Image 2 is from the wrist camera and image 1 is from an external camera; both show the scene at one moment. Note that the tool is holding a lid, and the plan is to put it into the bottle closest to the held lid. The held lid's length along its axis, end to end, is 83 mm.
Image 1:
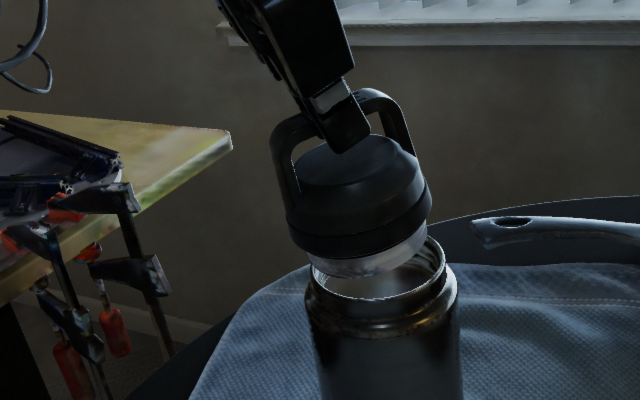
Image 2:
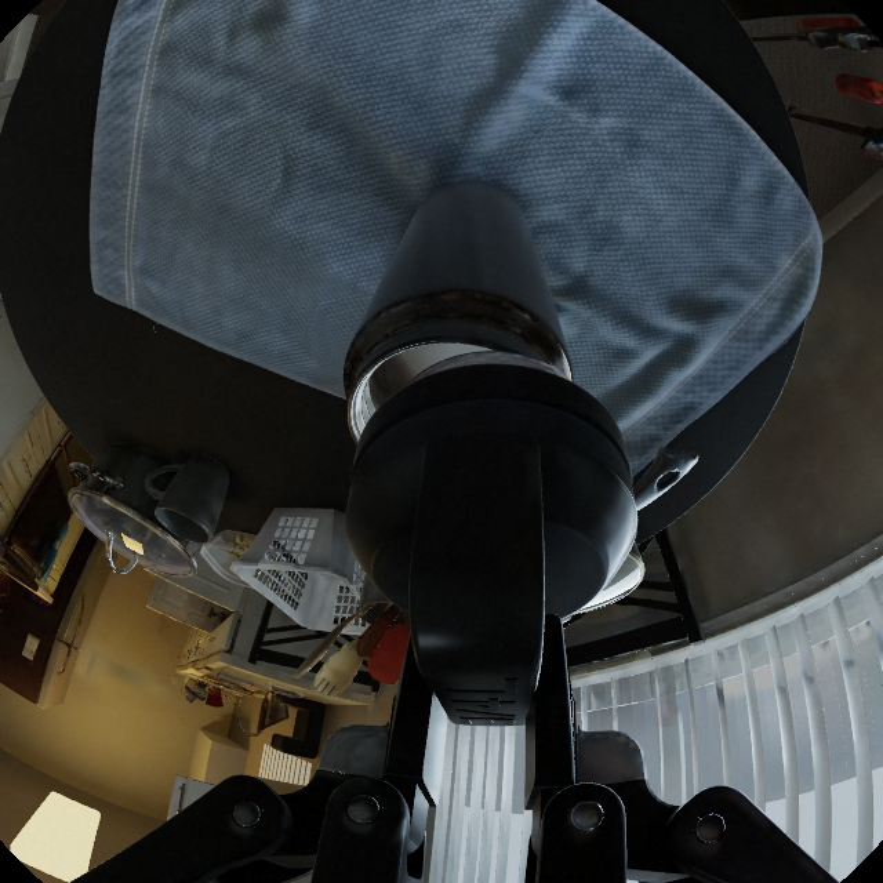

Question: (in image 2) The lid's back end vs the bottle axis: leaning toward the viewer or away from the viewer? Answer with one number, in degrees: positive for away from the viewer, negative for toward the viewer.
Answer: -8

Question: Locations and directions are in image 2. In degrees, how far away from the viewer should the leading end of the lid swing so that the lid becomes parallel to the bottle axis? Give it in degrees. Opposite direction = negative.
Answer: -8

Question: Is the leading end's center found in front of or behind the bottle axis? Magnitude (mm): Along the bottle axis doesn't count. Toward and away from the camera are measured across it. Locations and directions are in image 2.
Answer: 1.0 mm in front

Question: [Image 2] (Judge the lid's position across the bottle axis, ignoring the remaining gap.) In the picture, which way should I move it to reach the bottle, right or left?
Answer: left

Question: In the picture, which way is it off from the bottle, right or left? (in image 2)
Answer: right
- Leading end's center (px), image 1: x=367, y=240
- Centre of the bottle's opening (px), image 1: x=376, y=259
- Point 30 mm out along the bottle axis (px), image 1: x=370, y=212
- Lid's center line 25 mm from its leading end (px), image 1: x=356, y=202
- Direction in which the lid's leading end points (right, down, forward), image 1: [0.26, 0.84, 0.48]
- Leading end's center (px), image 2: x=490, y=444
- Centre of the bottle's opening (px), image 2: x=454, y=431
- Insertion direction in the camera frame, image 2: [0.08, -0.73, 0.68]
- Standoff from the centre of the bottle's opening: 6.0 mm
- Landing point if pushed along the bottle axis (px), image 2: x=490, y=431
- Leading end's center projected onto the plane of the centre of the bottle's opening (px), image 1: x=368, y=249
